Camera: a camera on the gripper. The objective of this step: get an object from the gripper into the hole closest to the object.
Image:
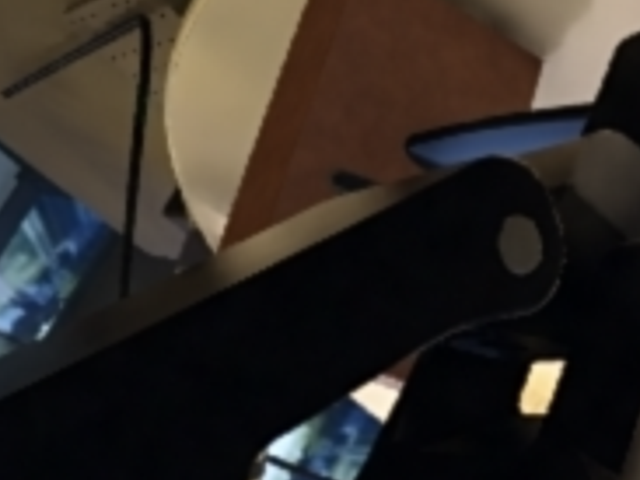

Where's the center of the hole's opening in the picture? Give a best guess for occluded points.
(378, 200)
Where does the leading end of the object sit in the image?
(426, 165)
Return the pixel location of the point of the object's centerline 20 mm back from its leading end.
(493, 154)
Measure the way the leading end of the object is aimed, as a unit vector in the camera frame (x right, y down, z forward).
[-0.59, 0.15, 0.79]
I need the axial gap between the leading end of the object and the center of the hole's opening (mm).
22
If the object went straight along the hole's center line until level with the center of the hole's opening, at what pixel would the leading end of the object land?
(363, 175)
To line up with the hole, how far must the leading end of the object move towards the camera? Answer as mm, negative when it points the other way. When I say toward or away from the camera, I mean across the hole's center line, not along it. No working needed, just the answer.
-3
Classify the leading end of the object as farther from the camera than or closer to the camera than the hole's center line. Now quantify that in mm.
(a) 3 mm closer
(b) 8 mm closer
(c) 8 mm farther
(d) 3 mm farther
a
